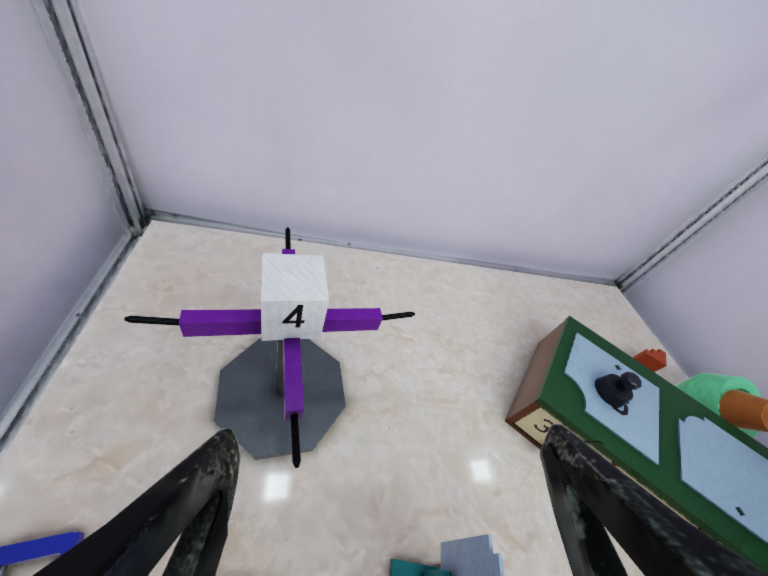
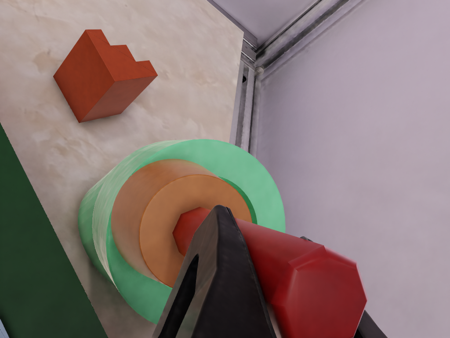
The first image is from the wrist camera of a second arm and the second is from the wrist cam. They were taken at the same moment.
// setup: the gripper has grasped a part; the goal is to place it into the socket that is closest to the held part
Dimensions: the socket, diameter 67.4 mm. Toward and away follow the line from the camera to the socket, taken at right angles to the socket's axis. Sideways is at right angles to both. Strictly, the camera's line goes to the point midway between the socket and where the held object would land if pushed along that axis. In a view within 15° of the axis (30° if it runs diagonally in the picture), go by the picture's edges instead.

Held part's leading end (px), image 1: [736, 408]
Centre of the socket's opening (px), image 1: [742, 408]
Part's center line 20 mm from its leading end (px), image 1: [750, 411]
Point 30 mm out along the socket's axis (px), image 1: [766, 412]
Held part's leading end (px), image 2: [173, 219]
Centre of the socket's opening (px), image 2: [204, 235]
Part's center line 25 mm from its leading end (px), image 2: [184, 225]
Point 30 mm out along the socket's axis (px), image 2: [227, 247]
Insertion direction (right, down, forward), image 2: [-0.42, -0.05, 0.90]
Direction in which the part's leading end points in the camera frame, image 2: [-0.31, 0.01, 0.95]
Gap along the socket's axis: 4.6 mm
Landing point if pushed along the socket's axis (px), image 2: [171, 218]
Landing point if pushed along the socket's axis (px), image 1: [732, 408]
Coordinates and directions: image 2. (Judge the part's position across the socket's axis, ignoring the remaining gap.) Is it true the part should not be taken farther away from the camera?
No
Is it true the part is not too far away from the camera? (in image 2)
Yes
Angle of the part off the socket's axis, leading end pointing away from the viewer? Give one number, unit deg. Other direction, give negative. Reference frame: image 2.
8
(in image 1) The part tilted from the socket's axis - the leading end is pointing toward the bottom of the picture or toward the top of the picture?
Up
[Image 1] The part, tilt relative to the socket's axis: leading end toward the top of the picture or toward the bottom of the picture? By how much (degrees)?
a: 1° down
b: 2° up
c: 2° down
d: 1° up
b
